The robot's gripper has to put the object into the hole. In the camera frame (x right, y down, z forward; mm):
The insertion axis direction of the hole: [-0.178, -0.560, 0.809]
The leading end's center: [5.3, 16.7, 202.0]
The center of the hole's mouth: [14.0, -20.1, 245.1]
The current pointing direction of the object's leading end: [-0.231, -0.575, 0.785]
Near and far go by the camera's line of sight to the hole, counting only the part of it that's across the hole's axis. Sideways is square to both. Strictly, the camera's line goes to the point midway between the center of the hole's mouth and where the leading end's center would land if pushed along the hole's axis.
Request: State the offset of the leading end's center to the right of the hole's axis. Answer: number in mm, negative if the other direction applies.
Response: -19.5

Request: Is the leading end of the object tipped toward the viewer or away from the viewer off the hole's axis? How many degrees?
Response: 2° toward

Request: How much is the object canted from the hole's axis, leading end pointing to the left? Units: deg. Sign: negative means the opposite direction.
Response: 2
